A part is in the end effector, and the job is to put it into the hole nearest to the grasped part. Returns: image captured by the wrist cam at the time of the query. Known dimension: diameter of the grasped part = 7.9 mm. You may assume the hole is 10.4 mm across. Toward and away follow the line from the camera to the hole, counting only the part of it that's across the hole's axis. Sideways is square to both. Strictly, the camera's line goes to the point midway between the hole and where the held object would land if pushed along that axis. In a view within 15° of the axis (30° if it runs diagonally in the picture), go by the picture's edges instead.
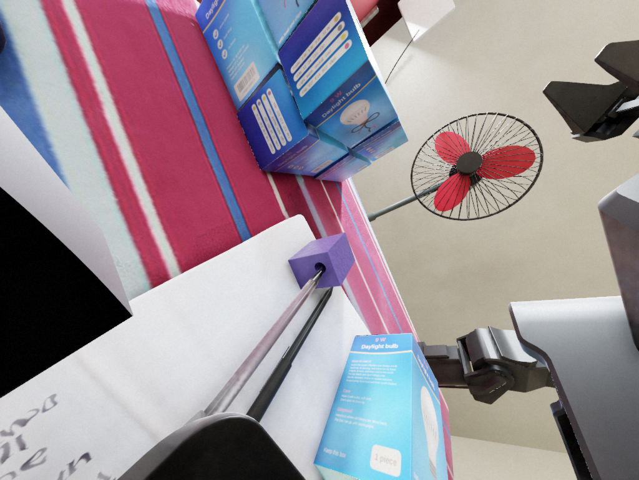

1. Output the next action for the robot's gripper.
Tilt the part's tail end 4 degrees closer to the camera, pivoting on its leading end. Move the part 3 mm left and 2 mm closer to the camera. Then slide it straight in.
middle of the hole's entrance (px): [320, 268]
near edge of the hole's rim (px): [323, 264]
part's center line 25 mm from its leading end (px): [307, 290]
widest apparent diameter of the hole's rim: 12 px
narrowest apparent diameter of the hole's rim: 10 px
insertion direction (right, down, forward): [0.41, -0.36, 0.84]
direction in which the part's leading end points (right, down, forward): [0.42, -0.41, 0.81]
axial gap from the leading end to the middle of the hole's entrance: 1 mm
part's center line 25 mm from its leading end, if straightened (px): [307, 288]
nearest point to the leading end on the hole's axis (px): [319, 268]
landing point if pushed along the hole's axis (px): [321, 271]
